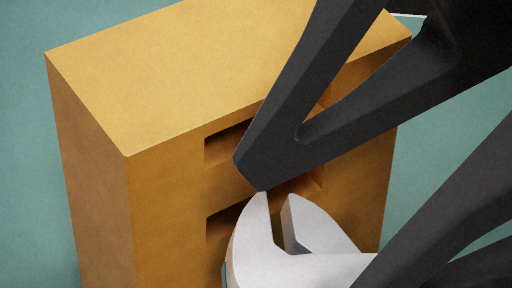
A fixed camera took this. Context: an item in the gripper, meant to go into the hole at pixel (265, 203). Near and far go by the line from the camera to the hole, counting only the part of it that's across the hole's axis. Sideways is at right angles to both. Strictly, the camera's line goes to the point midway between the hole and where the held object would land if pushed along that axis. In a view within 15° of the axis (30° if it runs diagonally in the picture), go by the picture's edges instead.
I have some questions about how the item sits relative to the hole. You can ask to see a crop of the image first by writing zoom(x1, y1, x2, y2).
zoom(90, 8, 370, 288)
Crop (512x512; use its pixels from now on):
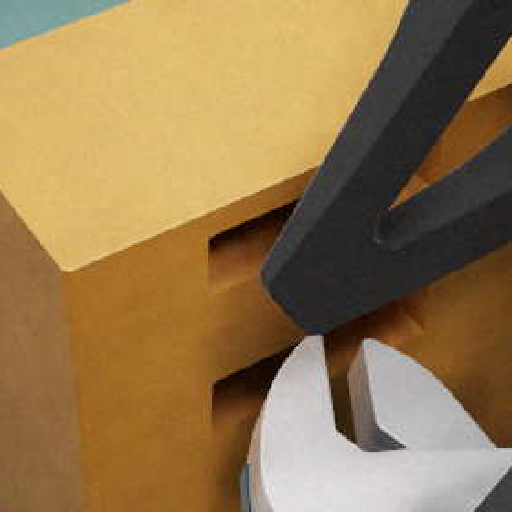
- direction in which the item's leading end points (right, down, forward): [-0.51, -0.75, 0.42]
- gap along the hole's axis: 4.7 mm
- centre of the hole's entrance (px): (321, 357)
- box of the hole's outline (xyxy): [210, 281, 428, 434]
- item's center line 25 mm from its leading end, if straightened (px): (388, 462)
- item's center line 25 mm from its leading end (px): (381, 484)
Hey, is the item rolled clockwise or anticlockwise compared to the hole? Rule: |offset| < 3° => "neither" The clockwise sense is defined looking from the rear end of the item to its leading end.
clockwise
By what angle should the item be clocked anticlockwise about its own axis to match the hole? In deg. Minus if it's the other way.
6.1
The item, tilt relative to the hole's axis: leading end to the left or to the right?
right
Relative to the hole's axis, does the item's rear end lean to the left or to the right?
left
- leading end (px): (297, 354)
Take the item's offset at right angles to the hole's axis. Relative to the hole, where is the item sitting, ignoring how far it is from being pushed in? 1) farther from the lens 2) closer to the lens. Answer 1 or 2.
2
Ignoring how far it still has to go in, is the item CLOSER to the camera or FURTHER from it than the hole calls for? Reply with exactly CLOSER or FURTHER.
CLOSER
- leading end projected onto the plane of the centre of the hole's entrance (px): (280, 335)
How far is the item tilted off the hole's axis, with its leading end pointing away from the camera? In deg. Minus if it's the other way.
-11.3
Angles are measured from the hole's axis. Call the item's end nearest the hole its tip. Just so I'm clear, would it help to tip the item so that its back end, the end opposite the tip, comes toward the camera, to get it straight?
Yes
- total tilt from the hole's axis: 13.2°
